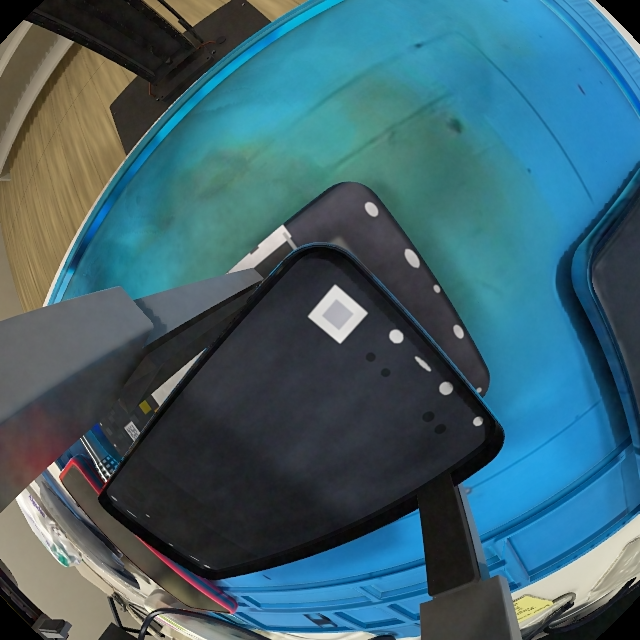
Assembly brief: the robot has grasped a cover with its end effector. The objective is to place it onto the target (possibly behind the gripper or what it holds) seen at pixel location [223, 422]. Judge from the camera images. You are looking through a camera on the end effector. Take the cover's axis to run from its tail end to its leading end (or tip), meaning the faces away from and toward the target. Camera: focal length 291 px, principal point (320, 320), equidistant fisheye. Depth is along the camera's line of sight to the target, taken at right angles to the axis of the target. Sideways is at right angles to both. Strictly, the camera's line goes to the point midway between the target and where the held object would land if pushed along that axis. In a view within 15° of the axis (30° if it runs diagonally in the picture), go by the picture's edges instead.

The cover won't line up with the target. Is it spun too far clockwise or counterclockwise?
It's spun 8° too far counterclockwise.
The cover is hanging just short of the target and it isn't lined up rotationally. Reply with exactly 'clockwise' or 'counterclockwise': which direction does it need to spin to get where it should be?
clockwise
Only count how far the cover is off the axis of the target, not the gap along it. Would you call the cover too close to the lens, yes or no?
No
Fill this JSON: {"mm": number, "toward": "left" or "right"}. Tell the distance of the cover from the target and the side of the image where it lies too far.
{"mm": 17.7, "toward": "right"}
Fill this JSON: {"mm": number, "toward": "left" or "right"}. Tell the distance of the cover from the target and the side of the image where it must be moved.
{"mm": 17.7, "toward": "left"}
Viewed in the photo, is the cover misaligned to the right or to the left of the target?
Right
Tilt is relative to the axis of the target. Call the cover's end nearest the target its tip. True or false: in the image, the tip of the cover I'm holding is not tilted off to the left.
False
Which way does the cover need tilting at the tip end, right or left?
Right
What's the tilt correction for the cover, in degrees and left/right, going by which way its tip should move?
7° right
